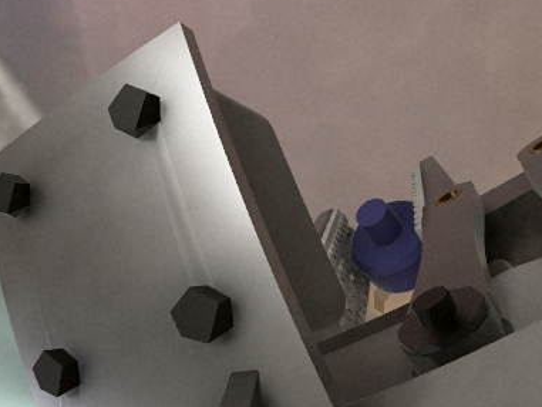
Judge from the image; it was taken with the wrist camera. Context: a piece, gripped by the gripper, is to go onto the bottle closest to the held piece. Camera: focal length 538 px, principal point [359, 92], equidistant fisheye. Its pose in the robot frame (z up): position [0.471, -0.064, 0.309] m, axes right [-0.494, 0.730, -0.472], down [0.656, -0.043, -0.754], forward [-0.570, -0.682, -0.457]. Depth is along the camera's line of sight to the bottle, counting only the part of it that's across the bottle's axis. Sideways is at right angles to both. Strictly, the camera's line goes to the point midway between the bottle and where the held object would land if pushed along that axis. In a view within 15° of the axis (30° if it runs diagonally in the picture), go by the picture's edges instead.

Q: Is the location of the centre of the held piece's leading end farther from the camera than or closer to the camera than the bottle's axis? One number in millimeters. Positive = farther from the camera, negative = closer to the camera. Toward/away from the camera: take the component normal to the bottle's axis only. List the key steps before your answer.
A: Lower end at [405, 255], bottle at [398, 292]
Gap along the axis ≈ 8.5 mm
Pushed straight on, it lands at [417, 271]
Its miss has a component of 4.8 px farther from the camera
Scale that way ≈ 2.42 px/mm
Offset = 4.8 / 2.42 = 2.0 mm
So: +2.0
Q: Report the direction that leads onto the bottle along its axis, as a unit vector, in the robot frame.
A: [0.00, 0.00, -1.00]
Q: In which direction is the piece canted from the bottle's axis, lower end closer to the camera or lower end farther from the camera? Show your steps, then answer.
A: If it were straight, the piece would be seen about 46° from end-on
It's seen about 41° from end-on
Its upper end leans 46 - 41 = 5° closer to the camera, so its lower end points farther from the camera
So: farther
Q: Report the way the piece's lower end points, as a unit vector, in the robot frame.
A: [-0.07, -0.05, -1.00]
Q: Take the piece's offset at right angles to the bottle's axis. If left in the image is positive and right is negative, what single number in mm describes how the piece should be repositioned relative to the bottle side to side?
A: +8.4 mm
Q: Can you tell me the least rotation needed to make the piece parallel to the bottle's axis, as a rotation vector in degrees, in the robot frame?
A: [3, -4, 0]
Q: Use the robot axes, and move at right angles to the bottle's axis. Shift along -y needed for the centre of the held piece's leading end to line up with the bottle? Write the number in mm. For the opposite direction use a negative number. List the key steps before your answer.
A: Move right ≈ -8.4 mm, along [-0.86, 0.51, 0.00]
Move farther from the camera ≈ -2.0 mm, along [-0.51, -0.86, 0.00]
y: -8.4 × 0.51 + -2.0 × -0.86 = -2.6 mm
So: +2.6
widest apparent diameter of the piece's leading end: 87 px
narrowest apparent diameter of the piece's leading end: 64 px
